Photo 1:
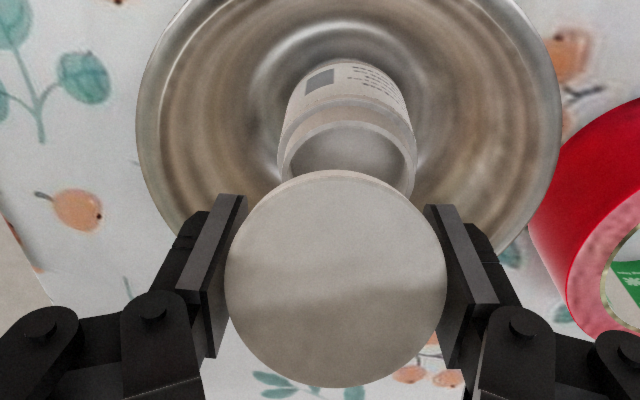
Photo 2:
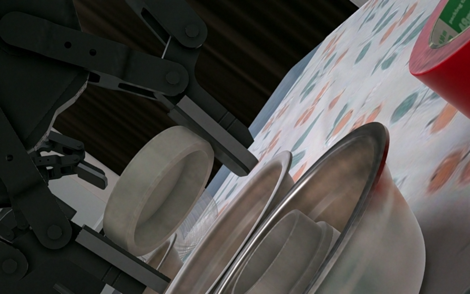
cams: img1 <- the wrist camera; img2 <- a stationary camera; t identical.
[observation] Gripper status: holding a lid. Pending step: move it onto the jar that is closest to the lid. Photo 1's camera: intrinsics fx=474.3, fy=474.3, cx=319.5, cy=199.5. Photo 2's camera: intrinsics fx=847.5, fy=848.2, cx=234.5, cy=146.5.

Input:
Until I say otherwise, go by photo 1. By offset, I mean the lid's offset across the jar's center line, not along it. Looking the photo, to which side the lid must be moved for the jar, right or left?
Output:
Right
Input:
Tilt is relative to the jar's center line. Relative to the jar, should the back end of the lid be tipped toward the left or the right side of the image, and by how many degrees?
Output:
Toward the left side, 2 degrees
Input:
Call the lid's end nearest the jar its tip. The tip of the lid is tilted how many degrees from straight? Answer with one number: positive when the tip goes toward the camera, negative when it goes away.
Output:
-24°
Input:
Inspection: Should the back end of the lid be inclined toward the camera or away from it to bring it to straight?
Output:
The back end should be inclined 24° away from the camera.
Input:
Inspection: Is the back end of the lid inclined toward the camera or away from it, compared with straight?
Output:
The back end is inclined 24° toward the camera.
